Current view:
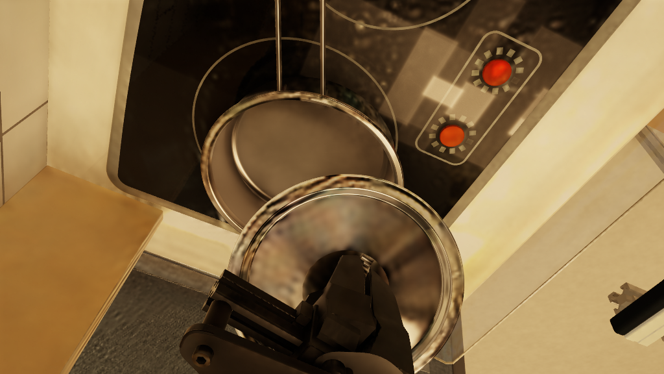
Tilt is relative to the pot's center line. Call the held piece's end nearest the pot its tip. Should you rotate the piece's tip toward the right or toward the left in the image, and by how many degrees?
Toward the right, 3.5°
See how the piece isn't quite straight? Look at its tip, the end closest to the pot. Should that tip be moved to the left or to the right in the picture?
Right
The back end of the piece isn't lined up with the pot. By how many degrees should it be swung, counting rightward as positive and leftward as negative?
-3.5°
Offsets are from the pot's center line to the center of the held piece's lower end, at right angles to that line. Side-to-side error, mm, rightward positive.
28.8 mm
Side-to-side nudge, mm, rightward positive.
-28.8 mm
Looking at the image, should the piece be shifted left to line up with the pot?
Yes
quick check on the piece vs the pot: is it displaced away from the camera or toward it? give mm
away from the camera, 14.8 mm
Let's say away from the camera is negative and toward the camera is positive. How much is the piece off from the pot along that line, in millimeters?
-14.8 mm
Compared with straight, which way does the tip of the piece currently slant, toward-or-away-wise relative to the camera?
Away from the camera
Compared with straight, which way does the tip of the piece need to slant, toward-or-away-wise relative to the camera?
Toward the camera
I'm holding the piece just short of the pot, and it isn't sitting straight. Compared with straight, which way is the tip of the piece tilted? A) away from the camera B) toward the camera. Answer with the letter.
A
